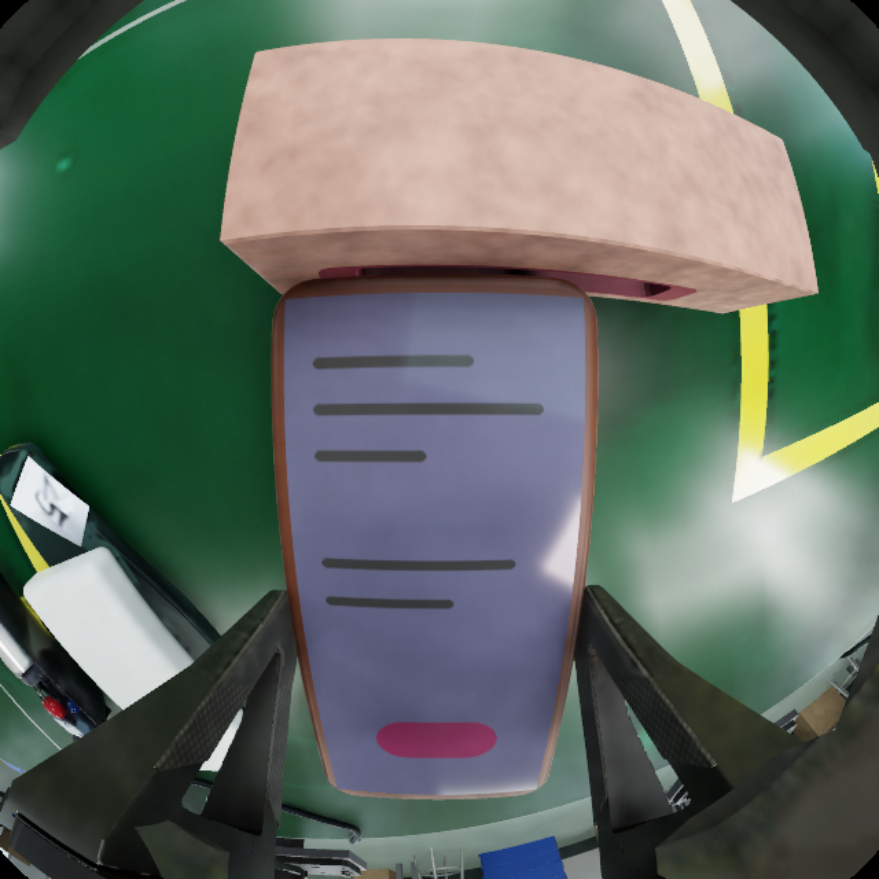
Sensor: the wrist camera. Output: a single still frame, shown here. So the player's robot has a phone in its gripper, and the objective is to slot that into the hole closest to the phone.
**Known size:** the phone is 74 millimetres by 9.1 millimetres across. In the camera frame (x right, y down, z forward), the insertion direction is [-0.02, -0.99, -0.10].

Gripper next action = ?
Twist the phone 6° clockwise, as seen from its back end. Move the phone 21 mm right and 6 mm away from the camera. Then push it straight in.
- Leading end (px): [434, 276]
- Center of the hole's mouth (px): [525, 278]
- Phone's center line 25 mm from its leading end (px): [434, 386]
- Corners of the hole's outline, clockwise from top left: [354, 268], [676, 287], [648, 297], [359, 285]
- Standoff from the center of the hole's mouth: 1 mm
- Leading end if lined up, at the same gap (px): [525, 280]
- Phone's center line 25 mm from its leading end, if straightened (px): [436, 386]
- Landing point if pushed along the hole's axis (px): [434, 273]
